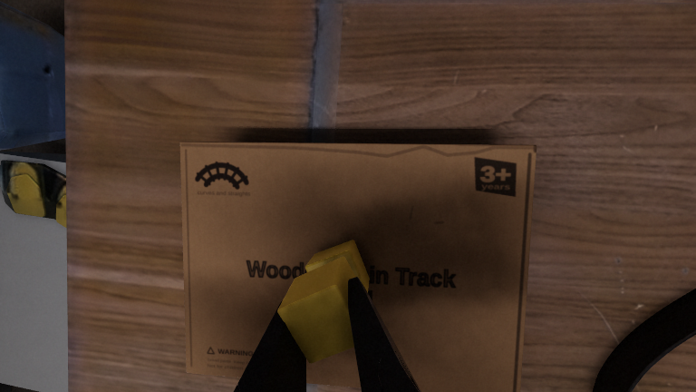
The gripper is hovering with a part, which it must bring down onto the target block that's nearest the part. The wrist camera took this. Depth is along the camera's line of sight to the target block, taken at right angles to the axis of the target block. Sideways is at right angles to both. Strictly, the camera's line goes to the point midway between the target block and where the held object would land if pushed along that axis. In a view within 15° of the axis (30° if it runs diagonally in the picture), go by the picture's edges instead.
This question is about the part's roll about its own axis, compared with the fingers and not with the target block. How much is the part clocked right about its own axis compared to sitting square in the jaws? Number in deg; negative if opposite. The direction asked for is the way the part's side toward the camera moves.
-6.0
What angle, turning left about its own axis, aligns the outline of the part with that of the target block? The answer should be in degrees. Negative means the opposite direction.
-5.5
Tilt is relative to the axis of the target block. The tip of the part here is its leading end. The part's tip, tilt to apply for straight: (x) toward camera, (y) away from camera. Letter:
y
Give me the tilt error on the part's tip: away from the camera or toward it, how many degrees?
Toward the camera, 8.6°
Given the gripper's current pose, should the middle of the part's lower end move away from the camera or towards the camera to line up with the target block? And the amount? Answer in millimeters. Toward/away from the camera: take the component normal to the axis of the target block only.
4.2 mm away
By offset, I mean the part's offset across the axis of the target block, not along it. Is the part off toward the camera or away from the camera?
toward the camera
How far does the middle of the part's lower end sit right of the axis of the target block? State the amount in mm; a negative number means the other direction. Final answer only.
0.3
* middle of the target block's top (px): (335, 281)
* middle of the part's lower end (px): (332, 290)
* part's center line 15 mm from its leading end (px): (326, 310)
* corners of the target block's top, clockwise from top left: (303, 266), (349, 249), (368, 296), (322, 311)
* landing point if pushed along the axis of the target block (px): (339, 273)
